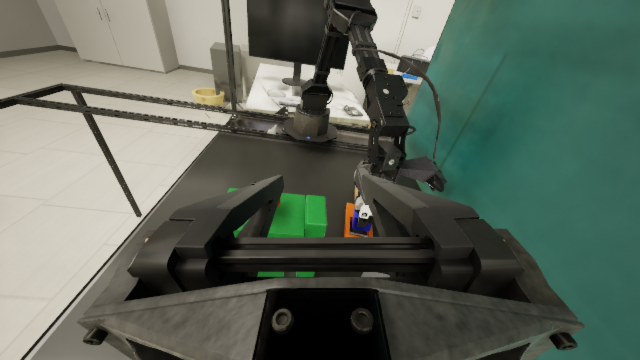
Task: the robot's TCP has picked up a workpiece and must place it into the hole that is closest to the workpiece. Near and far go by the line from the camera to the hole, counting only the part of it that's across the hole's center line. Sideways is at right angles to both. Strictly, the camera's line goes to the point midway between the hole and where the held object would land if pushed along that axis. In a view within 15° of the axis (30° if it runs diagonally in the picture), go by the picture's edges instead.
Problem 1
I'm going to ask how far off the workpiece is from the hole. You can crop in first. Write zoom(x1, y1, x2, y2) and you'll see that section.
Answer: zoom(330, 170, 430, 270)
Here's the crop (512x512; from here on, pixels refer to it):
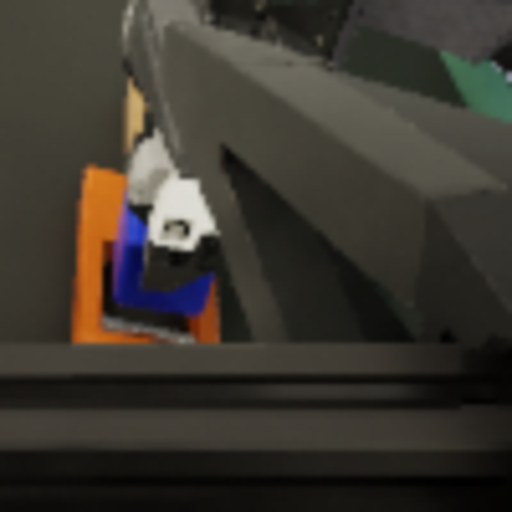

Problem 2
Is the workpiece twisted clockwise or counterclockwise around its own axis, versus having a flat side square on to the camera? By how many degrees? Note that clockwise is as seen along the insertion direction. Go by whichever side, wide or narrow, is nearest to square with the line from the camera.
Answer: counterclockwise, 11°

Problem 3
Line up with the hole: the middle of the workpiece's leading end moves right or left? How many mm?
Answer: Unclear from this view: somewhere between 7.0 mm left and 3.0 mm right. A closer look or another angle would help.

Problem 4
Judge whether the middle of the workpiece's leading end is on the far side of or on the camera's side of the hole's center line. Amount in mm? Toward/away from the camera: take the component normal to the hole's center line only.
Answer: Hard to tell from this view: probably between 8.0 mm to the camera's side and 5.0 mm to the far side. A closer look or another angle would help.

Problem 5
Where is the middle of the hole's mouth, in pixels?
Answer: (149, 292)

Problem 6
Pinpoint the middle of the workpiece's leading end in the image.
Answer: (156, 279)

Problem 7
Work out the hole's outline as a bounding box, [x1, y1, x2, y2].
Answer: [99, 238, 200, 351]

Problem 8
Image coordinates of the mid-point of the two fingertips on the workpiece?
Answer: (156, 247)

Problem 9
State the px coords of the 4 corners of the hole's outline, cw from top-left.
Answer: (103, 238), (195, 258), (200, 351), (99, 329)

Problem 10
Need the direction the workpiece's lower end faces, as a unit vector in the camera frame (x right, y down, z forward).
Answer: [-0.06, 0.81, 0.58]

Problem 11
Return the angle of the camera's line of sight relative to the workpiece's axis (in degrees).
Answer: 45°

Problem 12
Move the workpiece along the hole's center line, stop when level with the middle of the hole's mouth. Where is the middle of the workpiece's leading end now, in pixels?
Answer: (150, 296)
